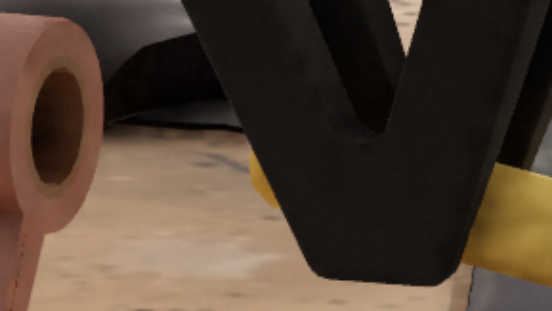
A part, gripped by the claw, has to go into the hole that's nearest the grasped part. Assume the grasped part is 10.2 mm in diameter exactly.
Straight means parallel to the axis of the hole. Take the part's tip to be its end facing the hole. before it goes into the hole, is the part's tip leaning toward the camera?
yes
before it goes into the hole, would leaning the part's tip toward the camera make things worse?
yes
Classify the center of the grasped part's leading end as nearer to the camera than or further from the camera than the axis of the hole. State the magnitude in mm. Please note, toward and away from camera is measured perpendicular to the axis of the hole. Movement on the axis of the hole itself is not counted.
2.7 mm further
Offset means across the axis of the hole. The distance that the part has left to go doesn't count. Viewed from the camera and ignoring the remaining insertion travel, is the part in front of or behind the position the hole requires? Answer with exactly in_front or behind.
behind
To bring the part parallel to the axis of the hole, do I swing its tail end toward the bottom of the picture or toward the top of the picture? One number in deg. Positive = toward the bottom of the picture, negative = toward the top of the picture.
-9.1
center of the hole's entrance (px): [57, 126]
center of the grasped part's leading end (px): [259, 153]
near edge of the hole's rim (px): [31, 124]
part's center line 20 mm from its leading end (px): [442, 202]
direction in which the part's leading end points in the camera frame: [-0.90, -0.24, 0.38]
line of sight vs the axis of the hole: 64.5°
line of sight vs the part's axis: 69.4°
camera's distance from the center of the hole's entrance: 55.5 cm
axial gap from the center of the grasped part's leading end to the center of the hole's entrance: 21.2 mm
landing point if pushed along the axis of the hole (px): [68, 135]
